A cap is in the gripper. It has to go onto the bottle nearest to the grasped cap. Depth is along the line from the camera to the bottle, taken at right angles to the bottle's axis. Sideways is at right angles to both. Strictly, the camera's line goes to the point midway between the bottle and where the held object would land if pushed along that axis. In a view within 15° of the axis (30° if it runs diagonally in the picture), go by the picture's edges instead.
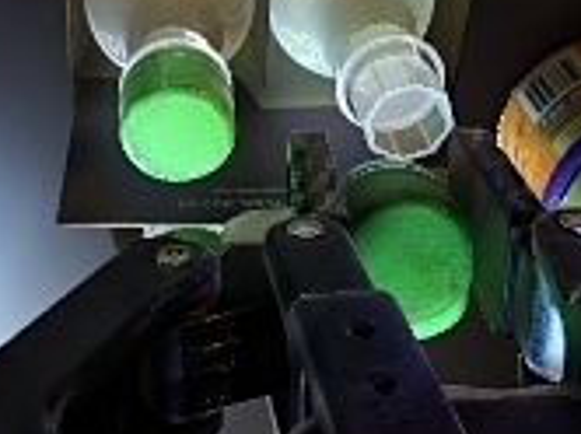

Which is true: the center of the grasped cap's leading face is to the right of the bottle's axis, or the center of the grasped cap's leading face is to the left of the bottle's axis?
left
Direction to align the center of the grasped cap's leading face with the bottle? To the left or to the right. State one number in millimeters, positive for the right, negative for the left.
+11.9
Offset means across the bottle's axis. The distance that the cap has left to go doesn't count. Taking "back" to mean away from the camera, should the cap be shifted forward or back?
back
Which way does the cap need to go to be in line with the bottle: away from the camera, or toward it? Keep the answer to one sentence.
It needs to go away from the camera.
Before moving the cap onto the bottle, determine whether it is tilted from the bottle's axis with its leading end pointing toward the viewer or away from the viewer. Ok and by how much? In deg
17.0 deg away
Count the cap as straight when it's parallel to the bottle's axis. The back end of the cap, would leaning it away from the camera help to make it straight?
Yes
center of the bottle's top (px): (408, 123)
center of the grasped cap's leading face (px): (387, 224)
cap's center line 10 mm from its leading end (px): (396, 245)
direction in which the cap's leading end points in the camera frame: [-0.01, -0.22, 0.97]
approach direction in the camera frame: [-0.08, -0.49, 0.87]
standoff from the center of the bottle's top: 36.7 mm
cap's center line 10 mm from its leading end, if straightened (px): (399, 259)
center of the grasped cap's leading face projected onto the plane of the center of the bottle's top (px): (349, 121)
